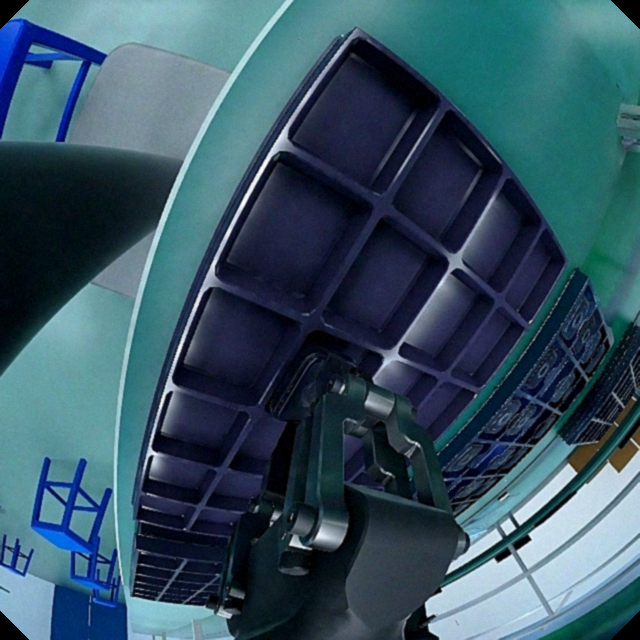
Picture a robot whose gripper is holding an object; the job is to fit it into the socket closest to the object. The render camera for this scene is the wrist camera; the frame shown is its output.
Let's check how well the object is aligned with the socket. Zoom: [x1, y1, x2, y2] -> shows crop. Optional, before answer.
[150, 210, 440, 500]
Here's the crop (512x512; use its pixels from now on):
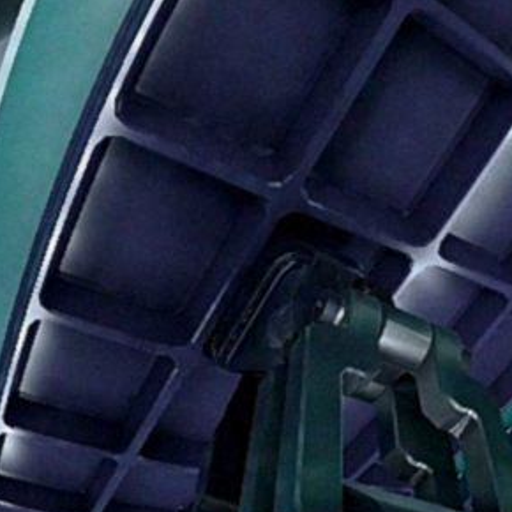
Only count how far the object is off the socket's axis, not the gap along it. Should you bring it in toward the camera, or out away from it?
Out away from it
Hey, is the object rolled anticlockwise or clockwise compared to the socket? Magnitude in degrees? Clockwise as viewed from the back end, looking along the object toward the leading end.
1 deg clockwise
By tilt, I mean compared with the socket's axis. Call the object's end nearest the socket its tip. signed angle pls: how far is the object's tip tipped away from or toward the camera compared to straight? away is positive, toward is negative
-3°
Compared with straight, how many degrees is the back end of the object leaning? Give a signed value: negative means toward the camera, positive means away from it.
+3°
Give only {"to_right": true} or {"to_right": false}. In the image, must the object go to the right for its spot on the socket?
{"to_right": true}
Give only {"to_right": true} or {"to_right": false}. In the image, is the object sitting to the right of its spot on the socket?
{"to_right": false}
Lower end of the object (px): (285, 308)
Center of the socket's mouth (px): (307, 309)
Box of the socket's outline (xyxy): [196, 206, 419, 385]
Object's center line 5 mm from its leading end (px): (290, 317)
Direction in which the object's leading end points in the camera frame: [-0.36, -0.47, 0.81]
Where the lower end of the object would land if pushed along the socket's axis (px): (281, 296)
